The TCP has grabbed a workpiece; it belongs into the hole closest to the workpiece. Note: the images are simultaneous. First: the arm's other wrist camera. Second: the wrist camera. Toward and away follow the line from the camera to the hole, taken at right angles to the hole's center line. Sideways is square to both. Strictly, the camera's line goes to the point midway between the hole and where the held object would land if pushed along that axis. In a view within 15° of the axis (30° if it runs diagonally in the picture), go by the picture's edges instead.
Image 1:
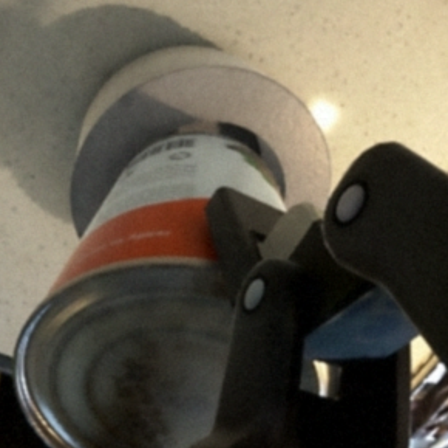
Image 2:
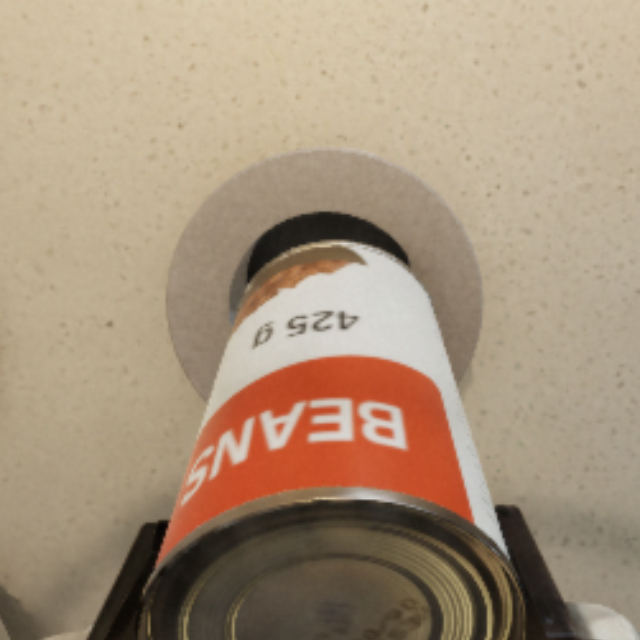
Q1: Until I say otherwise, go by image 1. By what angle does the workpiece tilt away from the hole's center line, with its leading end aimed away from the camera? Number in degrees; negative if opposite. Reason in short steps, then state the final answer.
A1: Leading end at (196, 216)
50 mm back along its center line: (190, 274)
If it were straight, that would be at (221, 285)
The difference has a component of 19.2 px nearer to the camera
At about 2.34 px/mm, that's 19.2 / 2.34 = 8.2 mm
Its back end leans asin(8.2 / 50) = 9° that way, so its leading end points further from the camera
Answer: +9
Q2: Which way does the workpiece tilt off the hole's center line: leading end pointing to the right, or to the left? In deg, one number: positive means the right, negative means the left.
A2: +9
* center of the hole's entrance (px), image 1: (207, 201)
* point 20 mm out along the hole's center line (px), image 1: (216, 222)
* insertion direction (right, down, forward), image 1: [-0.14, -0.33, 0.93]
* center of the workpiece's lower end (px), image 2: (336, 332)
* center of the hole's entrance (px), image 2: (326, 307)
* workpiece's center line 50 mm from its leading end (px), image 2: (335, 424)
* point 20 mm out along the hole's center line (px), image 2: (324, 323)
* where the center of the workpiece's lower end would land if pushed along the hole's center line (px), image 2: (337, 322)
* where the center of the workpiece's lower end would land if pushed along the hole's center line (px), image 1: (191, 203)
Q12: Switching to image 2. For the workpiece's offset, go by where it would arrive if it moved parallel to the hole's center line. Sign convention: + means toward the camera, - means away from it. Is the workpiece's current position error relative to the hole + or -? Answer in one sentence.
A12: The error is -.
